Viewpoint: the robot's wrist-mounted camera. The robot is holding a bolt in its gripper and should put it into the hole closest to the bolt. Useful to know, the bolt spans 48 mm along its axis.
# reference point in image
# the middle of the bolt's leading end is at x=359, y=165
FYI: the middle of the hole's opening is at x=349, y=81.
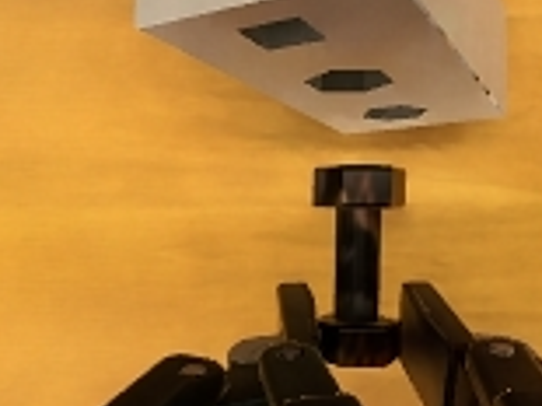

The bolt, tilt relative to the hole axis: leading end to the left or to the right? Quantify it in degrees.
1° right

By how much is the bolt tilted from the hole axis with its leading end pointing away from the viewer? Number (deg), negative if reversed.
-6

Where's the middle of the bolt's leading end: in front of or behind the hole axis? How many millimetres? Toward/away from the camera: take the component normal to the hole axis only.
Hard to tell from this view: somewhere between 19.0 mm in front and 5.0 mm in front. I'd look again from closer, or from another side.

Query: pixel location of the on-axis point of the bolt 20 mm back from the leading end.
x=357, y=246

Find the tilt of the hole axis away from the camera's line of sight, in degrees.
74

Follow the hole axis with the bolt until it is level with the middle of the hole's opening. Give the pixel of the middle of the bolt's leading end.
x=359, y=73

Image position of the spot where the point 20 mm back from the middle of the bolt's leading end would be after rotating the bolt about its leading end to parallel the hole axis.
x=359, y=246

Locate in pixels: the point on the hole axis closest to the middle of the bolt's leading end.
x=349, y=170
